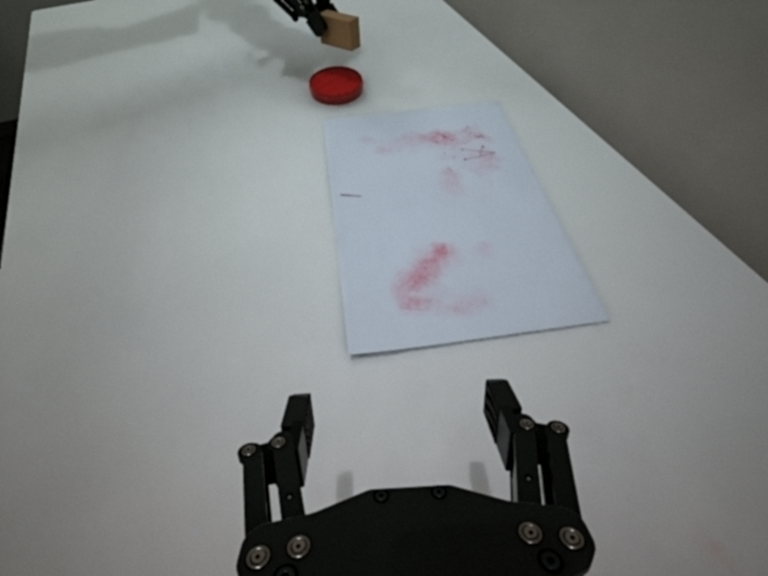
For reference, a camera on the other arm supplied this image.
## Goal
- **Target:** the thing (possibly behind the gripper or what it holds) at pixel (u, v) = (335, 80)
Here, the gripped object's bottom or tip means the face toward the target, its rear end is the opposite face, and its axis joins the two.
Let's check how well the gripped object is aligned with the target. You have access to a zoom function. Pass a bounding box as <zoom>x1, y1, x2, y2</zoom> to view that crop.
<zoom>250, 0, 390, 140</zoom>
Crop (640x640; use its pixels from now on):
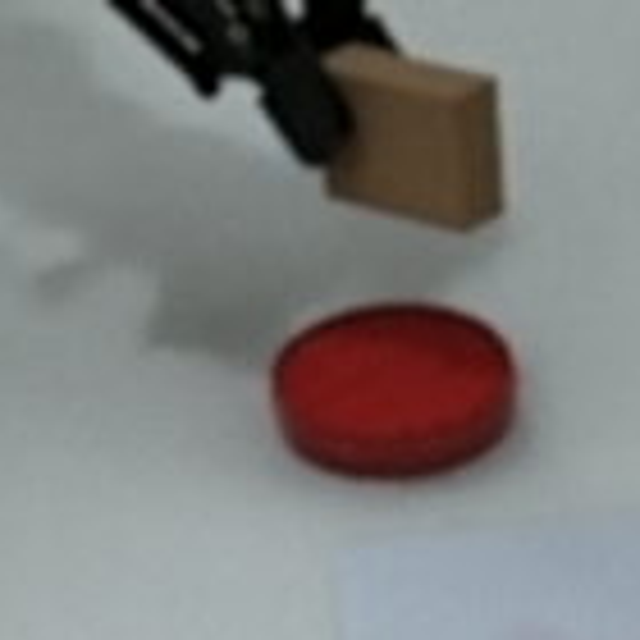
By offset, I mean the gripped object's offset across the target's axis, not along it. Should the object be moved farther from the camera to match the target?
No
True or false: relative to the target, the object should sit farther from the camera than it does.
False
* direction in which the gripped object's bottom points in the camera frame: [0.02, 0.65, 0.76]
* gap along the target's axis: 36.5 mm
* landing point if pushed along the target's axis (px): (429, 349)
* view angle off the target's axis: 61 degrees
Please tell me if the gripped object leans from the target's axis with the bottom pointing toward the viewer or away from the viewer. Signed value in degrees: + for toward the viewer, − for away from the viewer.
6
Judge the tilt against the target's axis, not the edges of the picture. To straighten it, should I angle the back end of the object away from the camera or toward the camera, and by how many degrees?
Toward the camera, 6 degrees
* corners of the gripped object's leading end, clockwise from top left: (323, 198), (367, 176), (507, 212), (465, 235)
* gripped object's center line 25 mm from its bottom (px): (404, 91)
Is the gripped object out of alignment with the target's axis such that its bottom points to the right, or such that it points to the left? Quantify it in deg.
left, 1 degree
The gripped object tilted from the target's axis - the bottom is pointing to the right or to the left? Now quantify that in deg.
left, 1 degree
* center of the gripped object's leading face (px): (414, 205)
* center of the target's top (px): (392, 368)
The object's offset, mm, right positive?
10.3 mm
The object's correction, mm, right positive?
-10.3 mm
